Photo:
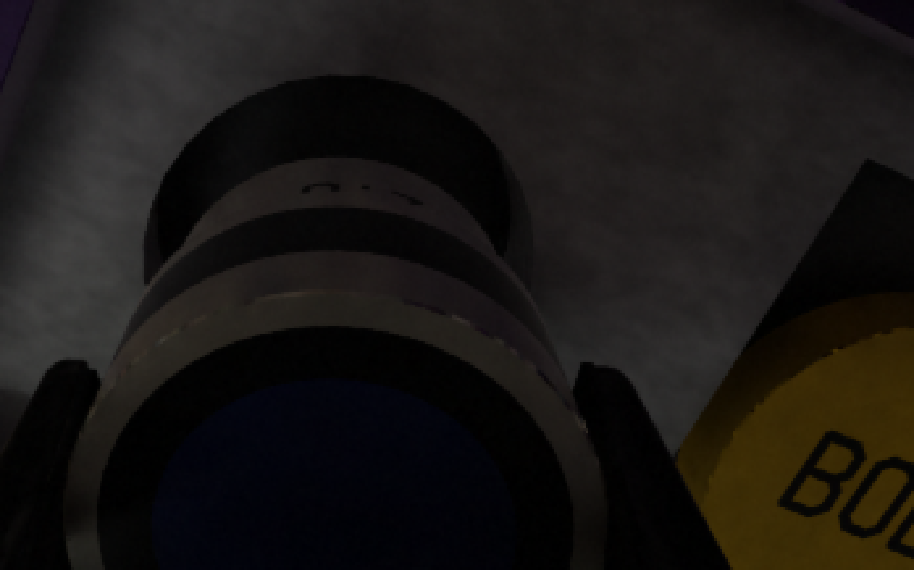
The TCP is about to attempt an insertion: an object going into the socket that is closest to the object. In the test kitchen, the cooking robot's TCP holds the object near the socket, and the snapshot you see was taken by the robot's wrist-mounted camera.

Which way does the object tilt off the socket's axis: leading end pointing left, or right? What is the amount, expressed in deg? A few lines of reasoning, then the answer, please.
Leading end at (337, 316)
30 mm back along its center line: (334, 440)
If it were straight, that would be at (351, 438)
The difference has a component of 17.3 px left
At about 8.72 px/mm, that's 17.3 / 8.72 = 2.0 mm
Its tail end leans asin(2.0 / 30) = 4° that way, so its leading end points right
So: 4° right

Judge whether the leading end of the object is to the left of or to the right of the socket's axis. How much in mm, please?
1.2 mm left

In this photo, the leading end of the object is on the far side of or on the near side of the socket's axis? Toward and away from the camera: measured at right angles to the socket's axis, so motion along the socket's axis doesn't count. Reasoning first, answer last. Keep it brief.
Leading end at (337, 316), socket at (339, 265)
Gap along the axis ≈ 5.1 mm
Pushed straight in, it lands at (335, 300)
Its miss has a component of 34.6 px to the far side
Scale that way ≈ 6.14 px/mm
Offset = 34.6 / 6.14 = 5.6 mm
So: far side

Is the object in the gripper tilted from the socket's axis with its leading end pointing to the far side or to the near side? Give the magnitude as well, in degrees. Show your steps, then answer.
Leading end at (337, 316)
30 mm back along its center line: (334, 440)
If it were straight, that would be at (351, 438)
The difference has a component of 0.3 px to the far side
At about 7.53 px/mm, that's 0.3 / 7.53 = 0.0 mm
Its tail end leans asin(0.0 / 30) = 0° that way
So: 0°

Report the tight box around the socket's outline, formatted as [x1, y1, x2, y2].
[144, 76, 533, 433]

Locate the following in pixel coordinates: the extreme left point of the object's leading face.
(170, 331)

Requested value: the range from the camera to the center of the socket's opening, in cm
14.4 cm

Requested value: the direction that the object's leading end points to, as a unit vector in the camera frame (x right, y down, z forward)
[0.05, -0.30, 0.95]

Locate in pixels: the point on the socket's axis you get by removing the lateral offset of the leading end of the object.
(341, 280)
